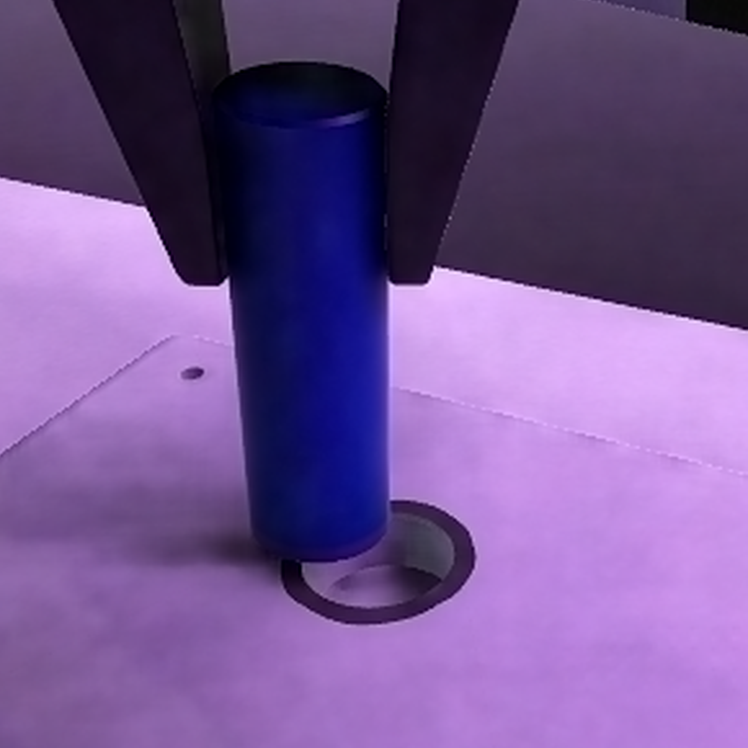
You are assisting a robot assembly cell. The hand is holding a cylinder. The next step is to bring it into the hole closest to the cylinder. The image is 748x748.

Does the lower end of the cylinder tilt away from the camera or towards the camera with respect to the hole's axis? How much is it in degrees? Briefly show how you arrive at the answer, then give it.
If it were straight, the cylinder would be seen about 54° from end-on
It's seen about 52° from end-on
Its top leans 54 - 52 = 2° towards the camera, so its lower end points away from the camera
Answer: 2° away
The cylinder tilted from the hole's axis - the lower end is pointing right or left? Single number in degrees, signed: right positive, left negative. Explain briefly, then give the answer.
Lower end at [320, 522]
30 mm back along its center line: [310, 284]
If it were straight, that would be at [283, 282]
The difference has a component of 26.2 px right
At about 10.12 px/mm, that's 26.2 / 10.12 = 2.6 mm
Its top leans asin(2.6 / 30) = 5° that way, so its lower end points left
Answer: -5
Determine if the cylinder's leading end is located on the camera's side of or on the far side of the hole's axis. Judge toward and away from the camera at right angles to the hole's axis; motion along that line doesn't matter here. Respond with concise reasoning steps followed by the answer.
Lower end at [320, 522], hole at [377, 557]
Gap along the axis ≈ 1.9 mm
Pushed straight in, it lands at [322, 536]
Its miss has a component of 28.9 px away from the camera
Scale that way ≈ 5.37 px/mm
Offset = 28.9 / 5.37 = 5.4 mm
Answer: Far side
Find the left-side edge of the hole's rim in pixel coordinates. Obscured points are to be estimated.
[300, 568]
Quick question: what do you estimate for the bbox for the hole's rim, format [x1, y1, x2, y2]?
[301, 512, 454, 607]
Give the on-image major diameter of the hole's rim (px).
154
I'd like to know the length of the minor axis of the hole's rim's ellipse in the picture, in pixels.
94
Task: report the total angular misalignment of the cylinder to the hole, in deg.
5
